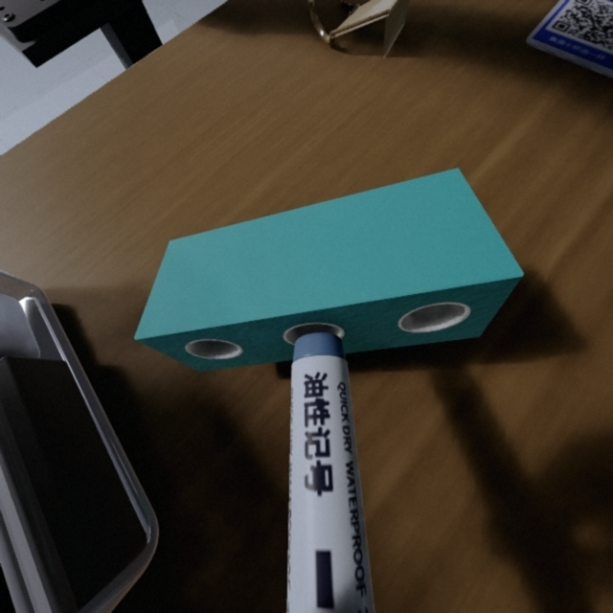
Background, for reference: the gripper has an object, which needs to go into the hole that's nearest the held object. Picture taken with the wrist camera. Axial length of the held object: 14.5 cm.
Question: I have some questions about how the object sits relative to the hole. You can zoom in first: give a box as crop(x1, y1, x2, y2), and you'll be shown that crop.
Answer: crop(190, 260, 520, 590)
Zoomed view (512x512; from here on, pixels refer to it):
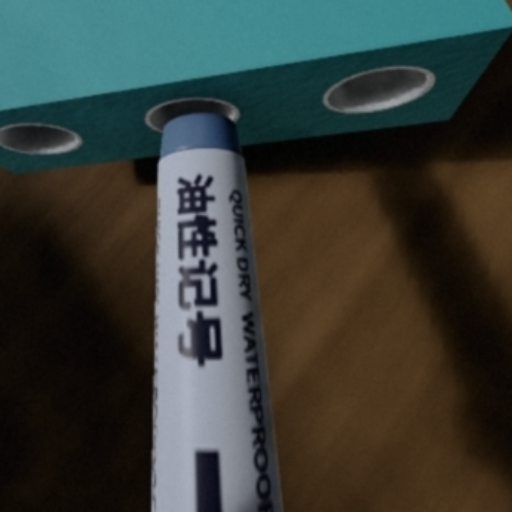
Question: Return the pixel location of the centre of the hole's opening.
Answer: (192, 118)
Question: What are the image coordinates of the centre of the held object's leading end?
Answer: (199, 126)
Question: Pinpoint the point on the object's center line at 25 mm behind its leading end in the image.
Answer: (205, 255)
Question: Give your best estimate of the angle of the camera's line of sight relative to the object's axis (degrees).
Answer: 65
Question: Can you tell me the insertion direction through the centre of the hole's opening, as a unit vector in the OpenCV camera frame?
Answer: [-0.03, -0.84, 0.53]
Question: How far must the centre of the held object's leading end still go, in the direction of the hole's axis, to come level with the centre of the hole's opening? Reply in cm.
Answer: 0.37 cm
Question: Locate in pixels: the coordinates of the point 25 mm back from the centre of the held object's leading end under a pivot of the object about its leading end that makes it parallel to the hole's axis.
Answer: (206, 255)
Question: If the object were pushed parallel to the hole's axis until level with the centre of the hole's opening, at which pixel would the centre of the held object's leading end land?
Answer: (198, 110)
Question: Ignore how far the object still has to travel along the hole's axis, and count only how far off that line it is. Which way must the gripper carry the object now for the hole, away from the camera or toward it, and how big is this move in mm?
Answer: Away from the camera, 3.7 mm.
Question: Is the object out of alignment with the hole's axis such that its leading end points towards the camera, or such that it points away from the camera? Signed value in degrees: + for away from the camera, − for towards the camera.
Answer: 1
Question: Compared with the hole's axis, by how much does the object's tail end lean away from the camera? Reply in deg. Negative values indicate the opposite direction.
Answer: -1
